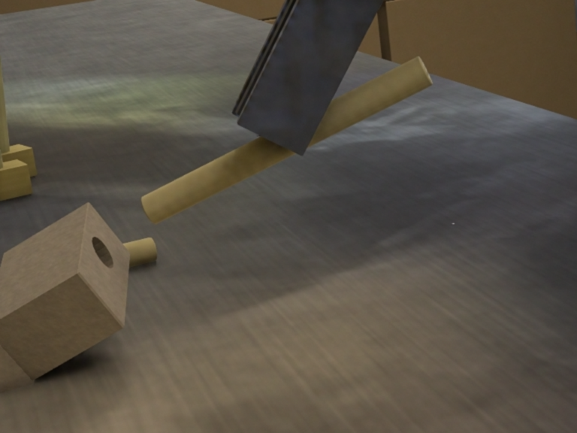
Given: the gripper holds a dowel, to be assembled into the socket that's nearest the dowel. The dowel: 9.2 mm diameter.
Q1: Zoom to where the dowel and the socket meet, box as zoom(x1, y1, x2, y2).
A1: zoom(0, 40, 280, 320)
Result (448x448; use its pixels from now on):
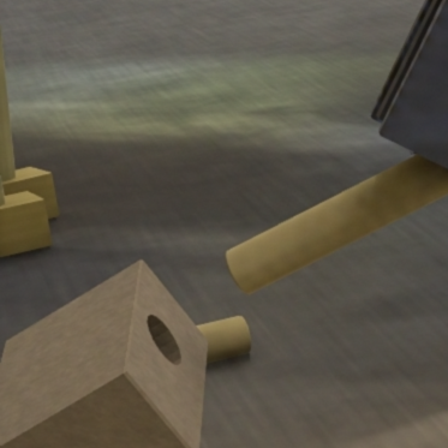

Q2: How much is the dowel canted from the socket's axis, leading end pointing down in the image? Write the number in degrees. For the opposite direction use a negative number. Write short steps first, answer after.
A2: Leading end at (237, 273)
30 mm back along its center line: (375, 203)
If it were straight, that would be at (370, 193)
The difference has a component of 10.8 px down in the image
At about 5.39 px/mm, that's 10.8 / 5.39 = 2.0 mm
Its tail end leans asin(2.0 / 30) = 4° that way, so its leading end points up in the image
Answer: -4

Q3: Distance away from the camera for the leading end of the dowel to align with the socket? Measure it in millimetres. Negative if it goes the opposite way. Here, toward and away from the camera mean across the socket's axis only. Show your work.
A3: Leading end at (237, 273), socket at (164, 339)
Gap along the axis ≈ 21.4 mm
Pushed straight in, it lands at (144, 328)
Its miss has a component of 11.3 px closer to the camera
Scale that way ≈ 1.75 px/mm
Offset = 11.3 / 1.75 = 6.5 mm
Answer: 6.5

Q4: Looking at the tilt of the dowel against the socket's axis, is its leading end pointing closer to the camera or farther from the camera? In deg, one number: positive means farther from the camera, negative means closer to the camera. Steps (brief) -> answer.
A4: If it were straight, the dowel would be seen about 73° from end-on
It's seen about 73° from end-on
Its tail end leans 73 - 73 = 0°
Answer: 0
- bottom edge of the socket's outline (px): (179, 364)
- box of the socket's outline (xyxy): [146, 314, 181, 365]
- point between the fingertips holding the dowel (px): (431, 135)
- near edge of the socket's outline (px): (155, 345)
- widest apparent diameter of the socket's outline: 58 px
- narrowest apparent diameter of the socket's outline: 19 px
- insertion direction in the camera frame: [-0.85, 0.49, 0.20]
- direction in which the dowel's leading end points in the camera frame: [-0.88, 0.43, 0.19]
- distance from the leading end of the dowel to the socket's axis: 7.5 mm
